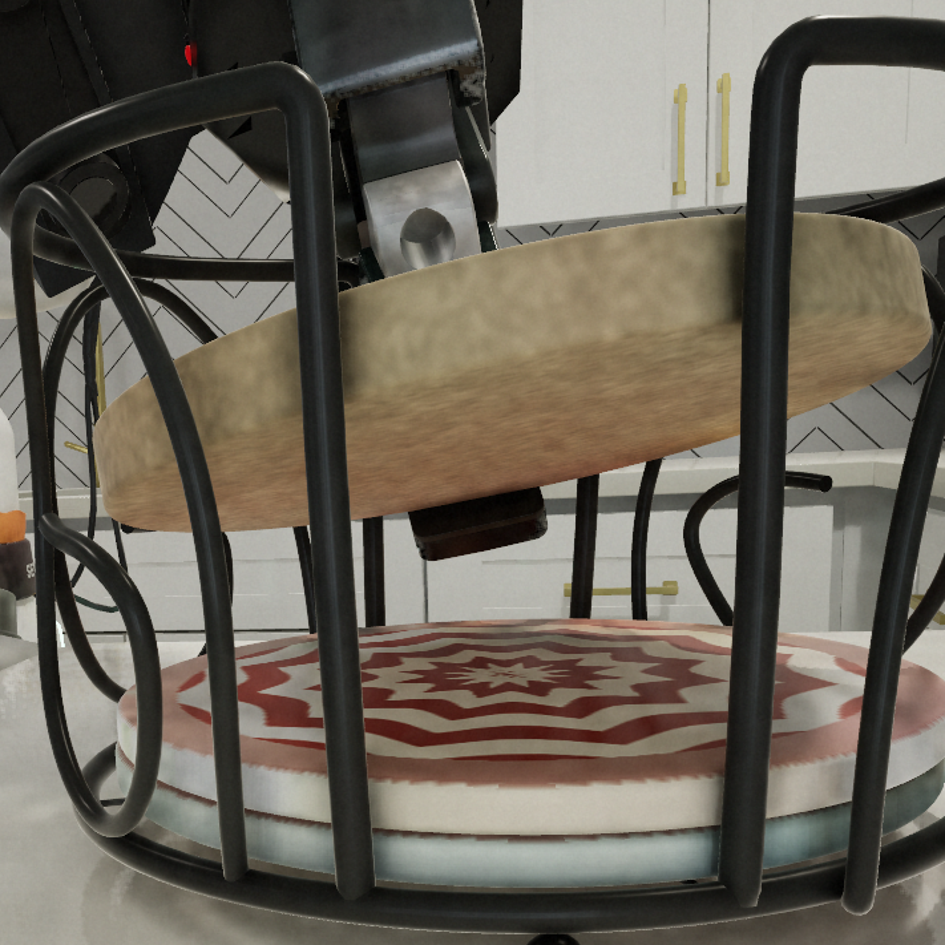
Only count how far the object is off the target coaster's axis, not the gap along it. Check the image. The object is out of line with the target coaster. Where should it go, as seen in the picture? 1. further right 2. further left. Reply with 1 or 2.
1
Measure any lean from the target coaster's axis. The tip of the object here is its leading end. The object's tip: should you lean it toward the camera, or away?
away
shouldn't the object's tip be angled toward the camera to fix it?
no
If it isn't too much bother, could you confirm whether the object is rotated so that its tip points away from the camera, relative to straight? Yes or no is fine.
No
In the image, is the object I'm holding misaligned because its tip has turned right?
Yes
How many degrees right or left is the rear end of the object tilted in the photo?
9° left.
